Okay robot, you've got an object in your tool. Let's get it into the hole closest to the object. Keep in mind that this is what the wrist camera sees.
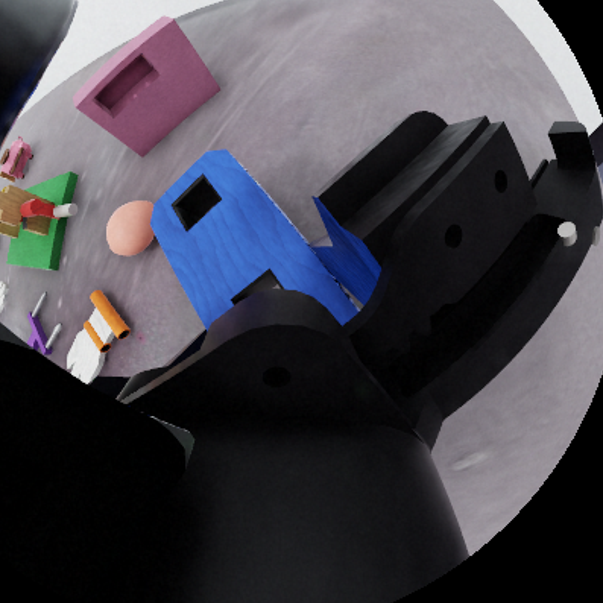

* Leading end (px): [193, 187]
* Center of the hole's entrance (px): [126, 86]
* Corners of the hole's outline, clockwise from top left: [91, 100], [141, 52], [161, 75], [113, 118]

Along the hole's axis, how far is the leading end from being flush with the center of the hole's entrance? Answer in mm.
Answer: Hard to tell at this size: roughly 126 to 153 mm. A closer look would settle it.
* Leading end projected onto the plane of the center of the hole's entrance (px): [127, 95]

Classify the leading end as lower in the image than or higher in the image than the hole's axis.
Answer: Lower

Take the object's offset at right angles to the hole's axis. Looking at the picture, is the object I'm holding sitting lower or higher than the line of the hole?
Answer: lower

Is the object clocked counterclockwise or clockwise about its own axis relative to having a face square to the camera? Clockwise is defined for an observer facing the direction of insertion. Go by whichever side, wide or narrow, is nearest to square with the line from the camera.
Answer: Counterclockwise
